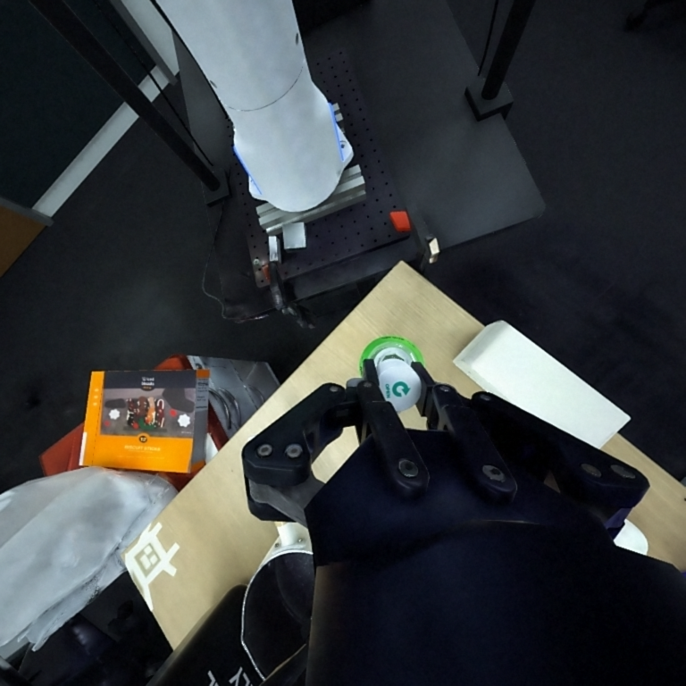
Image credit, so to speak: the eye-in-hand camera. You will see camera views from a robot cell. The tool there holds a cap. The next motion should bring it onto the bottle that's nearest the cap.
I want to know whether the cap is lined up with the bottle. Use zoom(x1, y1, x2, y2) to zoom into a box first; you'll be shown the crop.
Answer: zoom(340, 320, 450, 430)
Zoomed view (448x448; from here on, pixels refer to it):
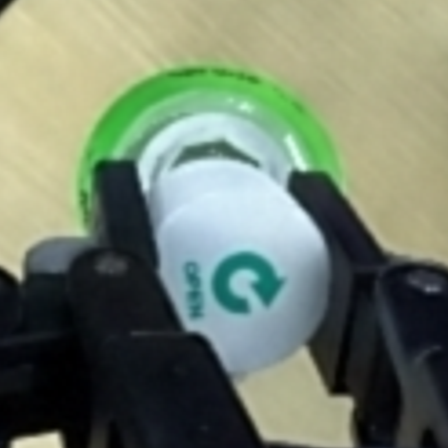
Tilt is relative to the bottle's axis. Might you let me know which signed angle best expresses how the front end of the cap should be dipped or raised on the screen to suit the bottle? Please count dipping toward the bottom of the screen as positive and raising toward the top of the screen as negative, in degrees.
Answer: +16°
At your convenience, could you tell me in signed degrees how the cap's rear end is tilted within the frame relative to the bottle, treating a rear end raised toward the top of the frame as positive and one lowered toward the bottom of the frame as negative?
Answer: -16°
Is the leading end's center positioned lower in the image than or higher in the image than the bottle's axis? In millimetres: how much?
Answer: lower, 9.3 mm
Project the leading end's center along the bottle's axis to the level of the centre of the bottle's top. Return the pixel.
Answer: (209, 239)
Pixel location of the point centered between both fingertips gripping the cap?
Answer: (205, 212)
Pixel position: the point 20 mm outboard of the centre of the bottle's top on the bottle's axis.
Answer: (221, 186)
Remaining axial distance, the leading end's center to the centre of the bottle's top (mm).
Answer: Hard to tell from nearly end-on: probably 10 to 29 mm. A side view would help.
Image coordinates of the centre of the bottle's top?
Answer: (217, 189)
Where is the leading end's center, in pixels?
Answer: (212, 241)
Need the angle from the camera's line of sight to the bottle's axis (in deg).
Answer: 3°
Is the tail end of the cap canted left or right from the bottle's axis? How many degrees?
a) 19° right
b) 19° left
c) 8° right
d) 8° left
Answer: c
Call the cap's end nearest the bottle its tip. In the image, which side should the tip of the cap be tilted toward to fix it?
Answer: Right
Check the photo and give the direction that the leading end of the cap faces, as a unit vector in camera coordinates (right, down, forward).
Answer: [0.03, -0.15, 0.99]
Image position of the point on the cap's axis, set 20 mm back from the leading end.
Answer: (236, 282)
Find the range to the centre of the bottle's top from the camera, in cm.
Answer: 18.0 cm
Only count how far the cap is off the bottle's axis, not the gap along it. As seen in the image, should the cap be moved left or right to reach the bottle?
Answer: Right
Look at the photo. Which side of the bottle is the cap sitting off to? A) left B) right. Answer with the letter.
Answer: A
